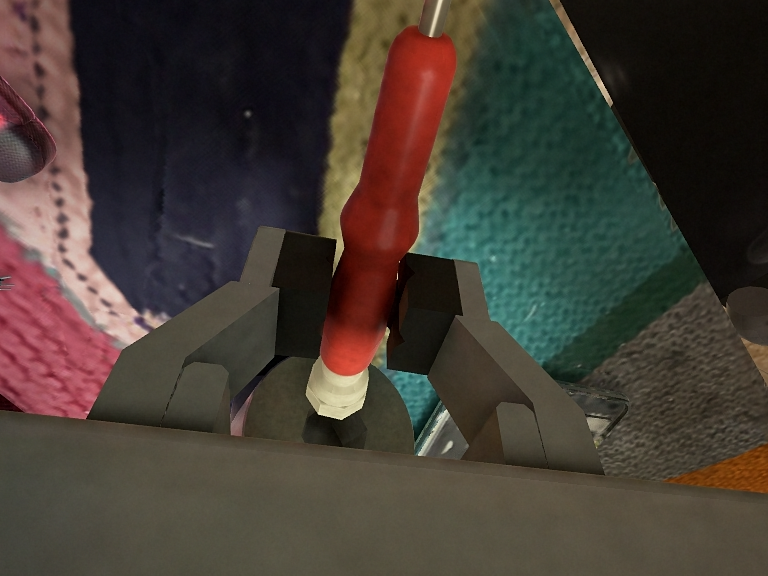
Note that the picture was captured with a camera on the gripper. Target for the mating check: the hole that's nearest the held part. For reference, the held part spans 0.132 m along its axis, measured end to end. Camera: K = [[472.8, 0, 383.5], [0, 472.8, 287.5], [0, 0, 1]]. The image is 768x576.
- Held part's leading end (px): (335, 392)
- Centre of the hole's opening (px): (335, 432)
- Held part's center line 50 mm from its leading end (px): (369, 263)
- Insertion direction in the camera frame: [-0.43, 0.48, 0.76]
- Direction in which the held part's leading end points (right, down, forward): [-0.20, 0.64, 0.74]
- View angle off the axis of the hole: 25°
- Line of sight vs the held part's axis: 29°
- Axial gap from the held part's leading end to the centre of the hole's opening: 0.79 cm
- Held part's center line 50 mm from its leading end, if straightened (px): (433, 307)
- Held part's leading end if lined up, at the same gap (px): (346, 425)
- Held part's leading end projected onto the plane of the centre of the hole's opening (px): (325, 401)
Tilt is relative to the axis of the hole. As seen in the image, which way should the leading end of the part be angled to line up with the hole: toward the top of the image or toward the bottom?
top
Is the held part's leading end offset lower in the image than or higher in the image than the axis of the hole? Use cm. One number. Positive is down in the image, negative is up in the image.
-0.82
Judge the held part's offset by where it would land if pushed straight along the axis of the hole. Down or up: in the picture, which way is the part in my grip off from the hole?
up
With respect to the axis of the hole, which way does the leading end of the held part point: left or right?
Right
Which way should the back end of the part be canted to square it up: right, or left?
It should be canted right.
